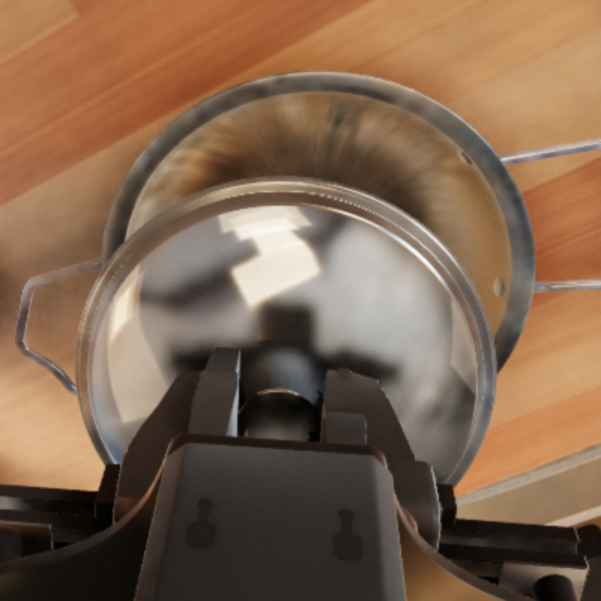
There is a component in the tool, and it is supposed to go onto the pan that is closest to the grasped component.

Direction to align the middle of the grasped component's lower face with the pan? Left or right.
Right
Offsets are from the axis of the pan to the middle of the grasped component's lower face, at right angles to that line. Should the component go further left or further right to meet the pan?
right
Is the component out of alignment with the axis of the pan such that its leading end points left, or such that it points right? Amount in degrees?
0.3° left
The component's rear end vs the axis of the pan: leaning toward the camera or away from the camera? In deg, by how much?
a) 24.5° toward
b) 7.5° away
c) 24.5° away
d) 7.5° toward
d
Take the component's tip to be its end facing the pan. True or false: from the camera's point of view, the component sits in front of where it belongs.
False
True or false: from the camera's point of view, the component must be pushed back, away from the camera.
False
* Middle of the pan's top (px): x=312, y=285
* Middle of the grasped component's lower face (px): x=280, y=379
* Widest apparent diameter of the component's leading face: 419 px
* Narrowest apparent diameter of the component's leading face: 381 px
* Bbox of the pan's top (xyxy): [100, 70, 535, 461]
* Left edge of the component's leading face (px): x=76, y=370
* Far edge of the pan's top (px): x=304, y=461
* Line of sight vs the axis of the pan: 26.2°
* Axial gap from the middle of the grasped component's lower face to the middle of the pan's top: 0.017 m
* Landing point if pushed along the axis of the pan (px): x=283, y=341
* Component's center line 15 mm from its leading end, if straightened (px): x=278, y=418
